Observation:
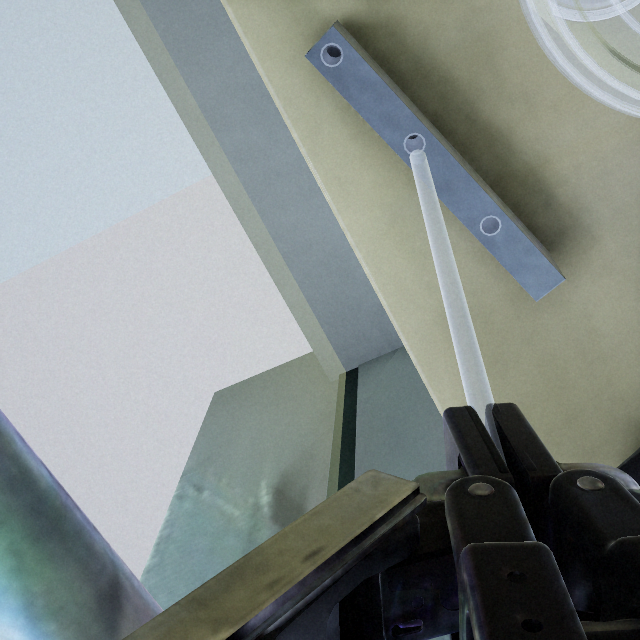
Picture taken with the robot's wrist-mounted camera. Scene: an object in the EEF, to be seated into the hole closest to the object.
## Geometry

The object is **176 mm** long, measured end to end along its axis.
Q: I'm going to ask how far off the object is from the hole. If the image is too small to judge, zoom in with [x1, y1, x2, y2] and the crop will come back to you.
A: [360, 100, 460, 200]
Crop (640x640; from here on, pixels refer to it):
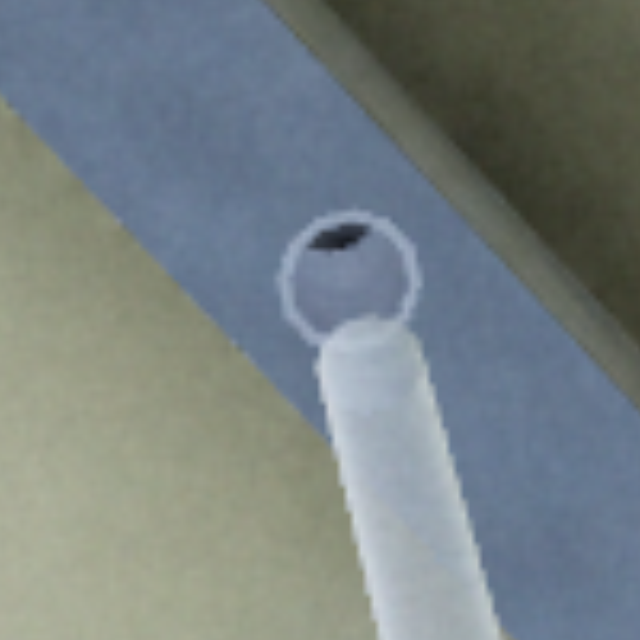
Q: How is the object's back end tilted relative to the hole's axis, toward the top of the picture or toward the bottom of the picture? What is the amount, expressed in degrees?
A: down, 12 degrees
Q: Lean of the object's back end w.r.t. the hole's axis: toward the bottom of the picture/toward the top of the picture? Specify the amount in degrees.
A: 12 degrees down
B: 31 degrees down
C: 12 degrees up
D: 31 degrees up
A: A
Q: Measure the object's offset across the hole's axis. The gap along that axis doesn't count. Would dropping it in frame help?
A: No
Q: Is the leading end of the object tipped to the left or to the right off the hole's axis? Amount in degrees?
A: left, 4 degrees
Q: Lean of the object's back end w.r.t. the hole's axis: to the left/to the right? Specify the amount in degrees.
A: right, 4 degrees
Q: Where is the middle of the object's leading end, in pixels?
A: (369, 365)
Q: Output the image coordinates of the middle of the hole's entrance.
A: (349, 281)
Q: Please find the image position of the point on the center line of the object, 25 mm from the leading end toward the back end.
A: (423, 576)
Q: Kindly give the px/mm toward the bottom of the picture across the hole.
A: 17.7
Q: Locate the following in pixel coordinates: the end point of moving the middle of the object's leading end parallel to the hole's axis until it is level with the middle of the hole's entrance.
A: (364, 341)
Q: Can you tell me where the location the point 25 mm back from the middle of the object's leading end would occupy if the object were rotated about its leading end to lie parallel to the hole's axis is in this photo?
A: (395, 478)
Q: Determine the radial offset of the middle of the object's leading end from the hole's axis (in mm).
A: 3.5 mm
